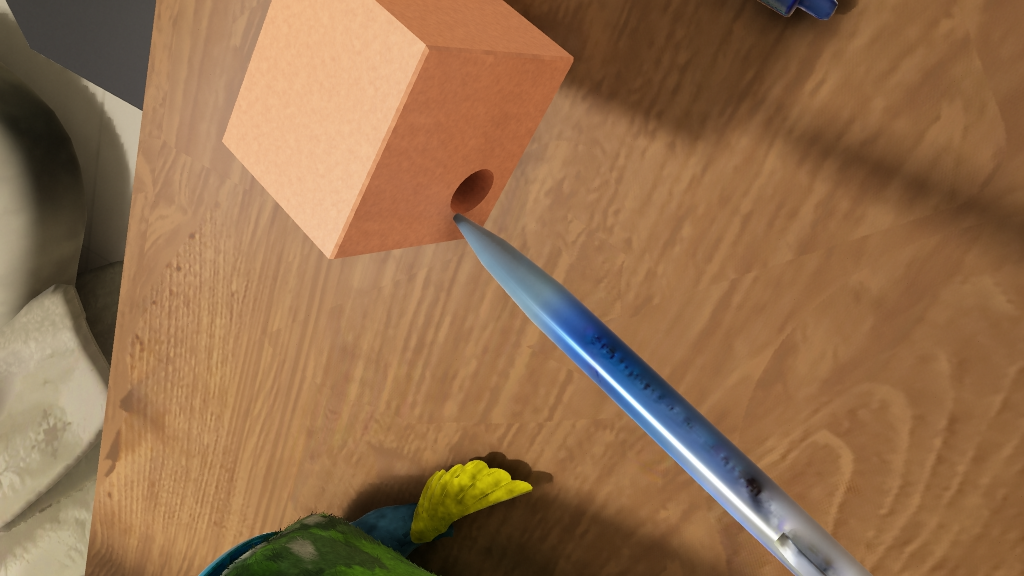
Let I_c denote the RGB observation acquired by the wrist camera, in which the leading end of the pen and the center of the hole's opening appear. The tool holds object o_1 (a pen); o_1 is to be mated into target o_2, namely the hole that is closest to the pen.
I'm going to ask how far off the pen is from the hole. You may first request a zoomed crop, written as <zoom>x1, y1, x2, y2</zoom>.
<zoom>380, 100, 590, 310</zoom>
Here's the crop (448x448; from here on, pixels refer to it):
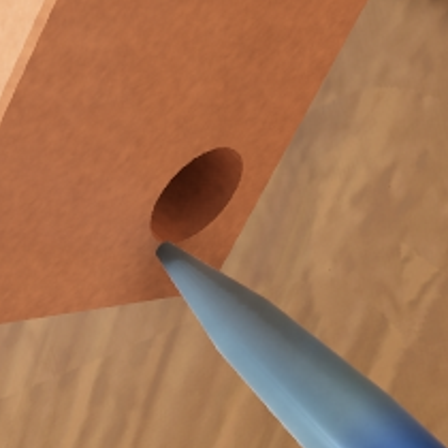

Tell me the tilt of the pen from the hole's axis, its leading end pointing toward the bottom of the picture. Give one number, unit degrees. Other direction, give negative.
0.7
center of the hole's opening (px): (197, 196)
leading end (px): (163, 248)
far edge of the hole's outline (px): (217, 216)
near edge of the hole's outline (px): (175, 174)
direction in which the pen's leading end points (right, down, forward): [-0.65, -0.63, 0.42]
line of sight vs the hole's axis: 60.7°

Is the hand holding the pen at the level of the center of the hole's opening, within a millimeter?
yes
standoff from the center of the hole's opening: 0.5 mm
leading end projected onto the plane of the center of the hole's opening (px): (160, 246)
